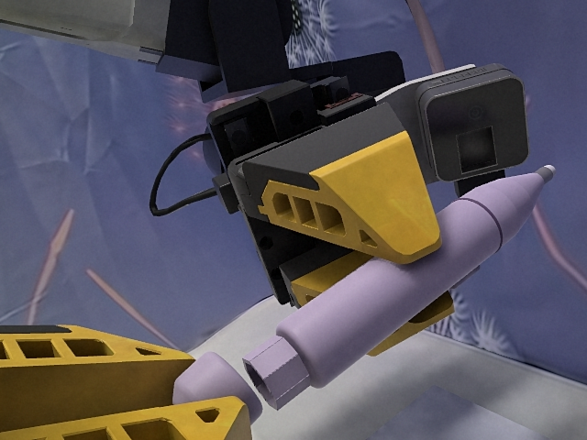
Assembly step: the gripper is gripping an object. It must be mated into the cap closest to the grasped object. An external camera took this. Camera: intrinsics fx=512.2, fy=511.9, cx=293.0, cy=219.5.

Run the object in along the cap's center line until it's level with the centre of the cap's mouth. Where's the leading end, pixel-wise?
[247, 395]
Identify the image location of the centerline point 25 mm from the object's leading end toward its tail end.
[329, 332]
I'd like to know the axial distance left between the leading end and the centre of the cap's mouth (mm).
4.3 mm
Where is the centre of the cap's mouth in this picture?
[236, 379]
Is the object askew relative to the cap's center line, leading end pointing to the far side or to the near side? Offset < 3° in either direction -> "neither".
neither
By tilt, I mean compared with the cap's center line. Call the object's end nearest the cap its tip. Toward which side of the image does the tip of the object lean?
Left
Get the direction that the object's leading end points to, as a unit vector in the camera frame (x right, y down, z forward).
[-0.79, 0.47, -0.39]
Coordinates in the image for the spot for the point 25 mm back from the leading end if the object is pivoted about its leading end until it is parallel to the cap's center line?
[320, 321]
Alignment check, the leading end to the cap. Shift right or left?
left
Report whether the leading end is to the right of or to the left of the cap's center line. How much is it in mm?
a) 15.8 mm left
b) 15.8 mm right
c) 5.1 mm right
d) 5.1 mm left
c
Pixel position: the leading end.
[259, 383]
